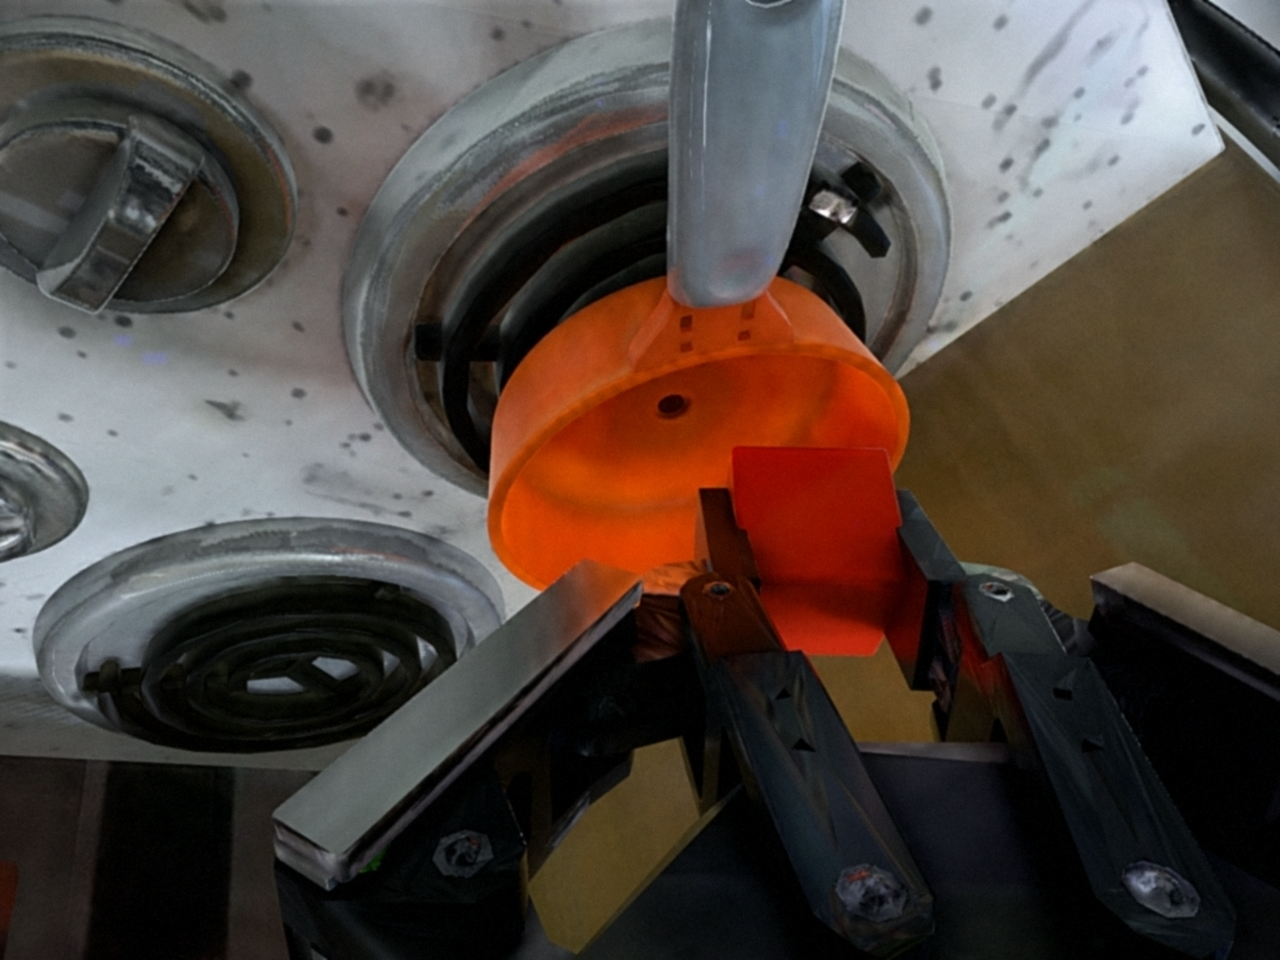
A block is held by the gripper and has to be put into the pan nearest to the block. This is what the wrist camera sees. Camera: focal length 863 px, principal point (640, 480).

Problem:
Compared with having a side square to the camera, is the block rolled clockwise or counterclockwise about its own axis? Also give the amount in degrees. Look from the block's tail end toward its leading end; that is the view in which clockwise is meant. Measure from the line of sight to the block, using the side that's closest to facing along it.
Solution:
Clockwise, 14 degrees
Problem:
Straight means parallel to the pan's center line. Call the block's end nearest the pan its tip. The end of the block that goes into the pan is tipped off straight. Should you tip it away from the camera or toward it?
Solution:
toward
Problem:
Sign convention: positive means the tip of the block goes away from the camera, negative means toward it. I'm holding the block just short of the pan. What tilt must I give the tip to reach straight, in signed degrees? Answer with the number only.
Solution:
-5
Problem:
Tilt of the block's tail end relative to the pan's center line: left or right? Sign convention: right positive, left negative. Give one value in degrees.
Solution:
-13
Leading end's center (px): (796, 489)
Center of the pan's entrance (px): (704, 494)
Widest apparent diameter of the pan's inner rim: 408 px
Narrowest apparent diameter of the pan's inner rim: 217 px
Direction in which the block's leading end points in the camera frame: [0.01, -0.81, 0.59]
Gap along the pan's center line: 5.8 mm
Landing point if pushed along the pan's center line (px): (787, 466)
